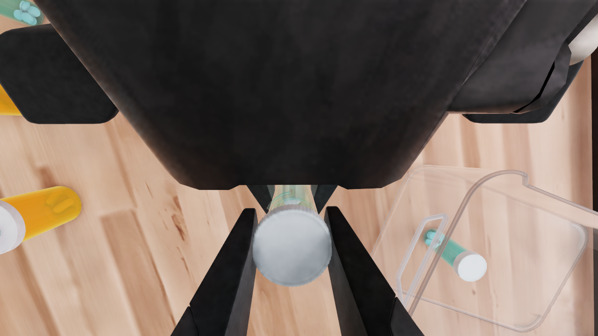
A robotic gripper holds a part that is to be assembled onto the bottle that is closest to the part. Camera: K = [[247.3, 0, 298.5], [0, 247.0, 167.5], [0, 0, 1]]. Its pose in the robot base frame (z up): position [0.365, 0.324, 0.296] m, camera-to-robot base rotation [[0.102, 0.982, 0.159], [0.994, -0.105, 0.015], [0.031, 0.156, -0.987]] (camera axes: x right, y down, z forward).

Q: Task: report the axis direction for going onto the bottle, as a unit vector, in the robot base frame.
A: [0.00, 0.00, -1.00]
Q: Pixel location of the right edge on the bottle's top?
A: (320, 223)
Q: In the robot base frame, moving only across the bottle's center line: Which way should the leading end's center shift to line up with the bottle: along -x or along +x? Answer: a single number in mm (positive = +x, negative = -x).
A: 1.6
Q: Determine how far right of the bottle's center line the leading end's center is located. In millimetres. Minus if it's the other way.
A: -0.4
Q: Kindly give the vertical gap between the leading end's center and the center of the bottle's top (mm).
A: 19.4 mm
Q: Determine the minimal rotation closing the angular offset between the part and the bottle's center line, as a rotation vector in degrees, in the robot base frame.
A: [1, 3, 0]
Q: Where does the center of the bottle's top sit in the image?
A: (292, 223)
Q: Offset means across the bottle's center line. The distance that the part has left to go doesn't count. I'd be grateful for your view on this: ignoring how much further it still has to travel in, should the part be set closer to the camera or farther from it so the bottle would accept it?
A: farther
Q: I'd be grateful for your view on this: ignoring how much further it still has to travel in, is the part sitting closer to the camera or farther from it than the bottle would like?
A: closer
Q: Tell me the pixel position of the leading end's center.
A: (292, 240)
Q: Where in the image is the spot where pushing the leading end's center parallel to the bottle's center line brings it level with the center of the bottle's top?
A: (291, 220)
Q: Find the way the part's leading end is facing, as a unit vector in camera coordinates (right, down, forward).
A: [-0.05, -0.11, 0.99]
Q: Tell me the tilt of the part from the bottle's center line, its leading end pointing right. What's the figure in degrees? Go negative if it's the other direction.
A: -1
